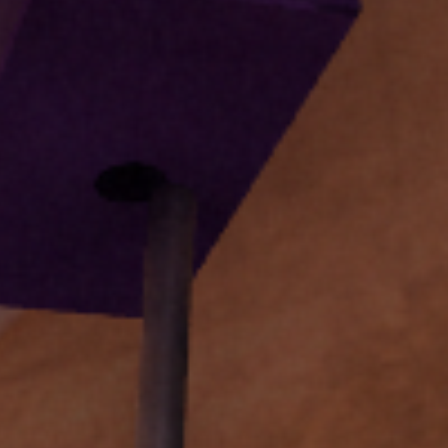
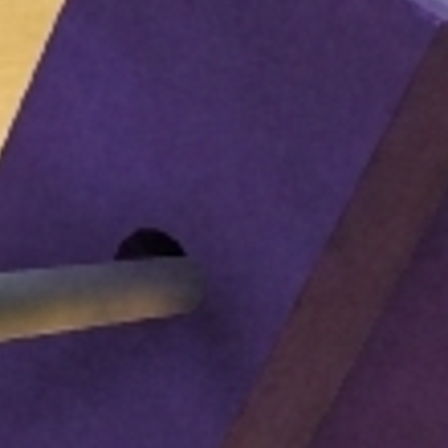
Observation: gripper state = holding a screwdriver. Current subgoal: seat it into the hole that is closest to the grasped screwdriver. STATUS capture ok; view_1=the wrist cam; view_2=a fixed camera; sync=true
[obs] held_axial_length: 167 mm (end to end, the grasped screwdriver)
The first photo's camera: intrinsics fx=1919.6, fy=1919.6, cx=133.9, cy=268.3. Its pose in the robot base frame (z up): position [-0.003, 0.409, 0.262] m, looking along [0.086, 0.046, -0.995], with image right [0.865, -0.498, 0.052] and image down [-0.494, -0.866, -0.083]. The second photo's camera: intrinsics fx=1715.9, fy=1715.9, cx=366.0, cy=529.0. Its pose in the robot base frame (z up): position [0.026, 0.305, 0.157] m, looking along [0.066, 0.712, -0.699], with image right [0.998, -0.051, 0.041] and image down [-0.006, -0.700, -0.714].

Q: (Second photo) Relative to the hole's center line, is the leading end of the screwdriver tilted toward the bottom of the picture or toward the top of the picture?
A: Down
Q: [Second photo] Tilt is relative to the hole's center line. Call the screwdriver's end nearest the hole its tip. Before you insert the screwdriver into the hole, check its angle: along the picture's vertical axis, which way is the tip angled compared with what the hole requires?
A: Down
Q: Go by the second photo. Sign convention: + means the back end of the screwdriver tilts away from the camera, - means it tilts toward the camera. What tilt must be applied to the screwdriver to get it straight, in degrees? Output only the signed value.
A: -6
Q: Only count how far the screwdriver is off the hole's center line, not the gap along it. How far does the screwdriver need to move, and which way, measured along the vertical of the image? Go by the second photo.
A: 1.5 mm toward the top
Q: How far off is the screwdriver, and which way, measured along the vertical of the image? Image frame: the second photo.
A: 1.5 mm toward the bottom
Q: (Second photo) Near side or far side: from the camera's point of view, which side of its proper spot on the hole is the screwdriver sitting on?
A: Near side
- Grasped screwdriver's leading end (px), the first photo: (172, 192)
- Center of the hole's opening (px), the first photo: (131, 183)
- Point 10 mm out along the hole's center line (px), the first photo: (138, 268)
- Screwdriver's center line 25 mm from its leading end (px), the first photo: (162, 413)
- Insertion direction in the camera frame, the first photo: [-0.07, -0.85, 0.52]
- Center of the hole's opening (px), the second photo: (152, 273)
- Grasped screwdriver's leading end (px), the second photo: (187, 283)
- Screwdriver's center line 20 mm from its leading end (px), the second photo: (39, 303)
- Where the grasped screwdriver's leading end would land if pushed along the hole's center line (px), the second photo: (195, 281)
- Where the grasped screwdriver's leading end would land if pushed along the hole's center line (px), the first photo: (171, 179)
